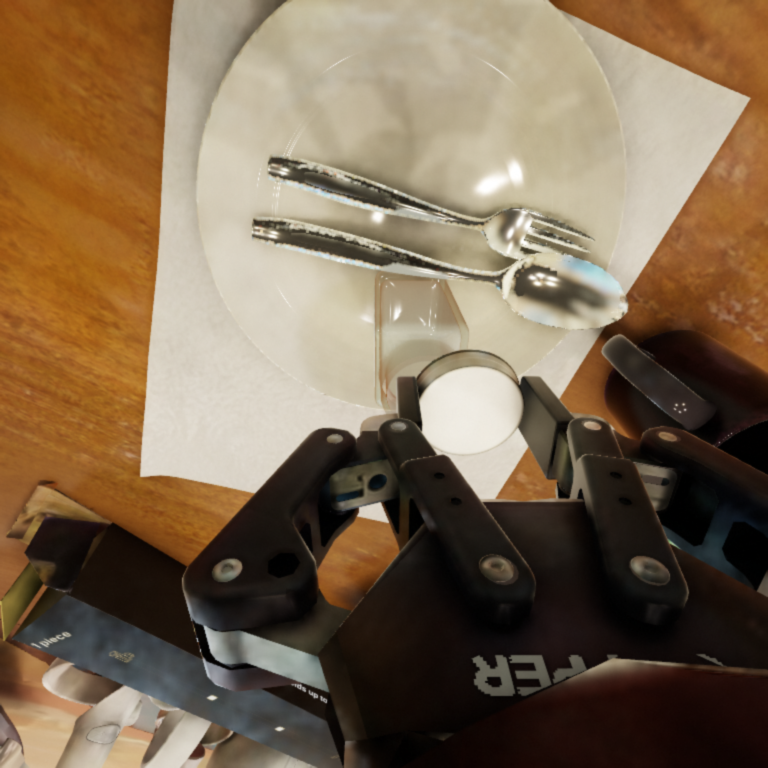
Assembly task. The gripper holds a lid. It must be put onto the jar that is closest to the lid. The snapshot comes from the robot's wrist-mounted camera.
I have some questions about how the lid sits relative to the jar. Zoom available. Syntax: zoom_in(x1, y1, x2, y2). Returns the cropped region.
zoom_in(330, 270, 650, 590)
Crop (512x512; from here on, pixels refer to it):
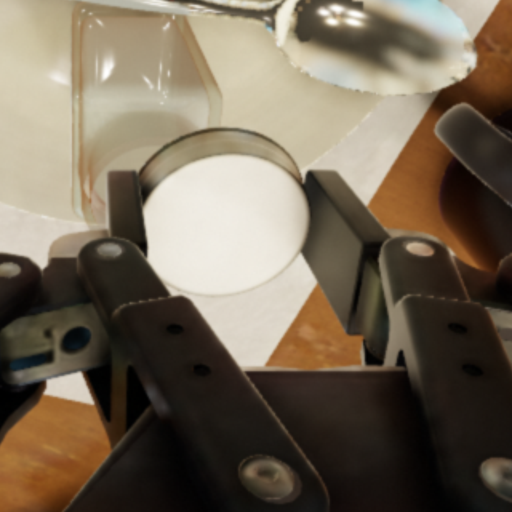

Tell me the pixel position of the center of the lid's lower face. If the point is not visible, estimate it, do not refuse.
(214, 204)

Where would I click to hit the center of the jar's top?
(152, 200)

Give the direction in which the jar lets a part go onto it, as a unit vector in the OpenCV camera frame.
[-0.02, -0.51, 0.86]

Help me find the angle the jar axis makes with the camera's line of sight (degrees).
33

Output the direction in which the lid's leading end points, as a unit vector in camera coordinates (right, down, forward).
[-0.01, -0.51, 0.86]

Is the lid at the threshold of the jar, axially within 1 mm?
No

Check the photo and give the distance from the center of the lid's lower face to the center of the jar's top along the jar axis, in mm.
6.3

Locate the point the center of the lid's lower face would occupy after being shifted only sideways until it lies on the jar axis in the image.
(155, 214)

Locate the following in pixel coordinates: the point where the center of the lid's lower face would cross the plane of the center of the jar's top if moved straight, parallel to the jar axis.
(210, 191)

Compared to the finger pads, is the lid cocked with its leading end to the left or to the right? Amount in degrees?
1° left

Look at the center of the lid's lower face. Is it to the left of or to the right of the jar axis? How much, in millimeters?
14.9 mm right

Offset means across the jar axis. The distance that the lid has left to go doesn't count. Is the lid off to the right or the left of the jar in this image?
The right
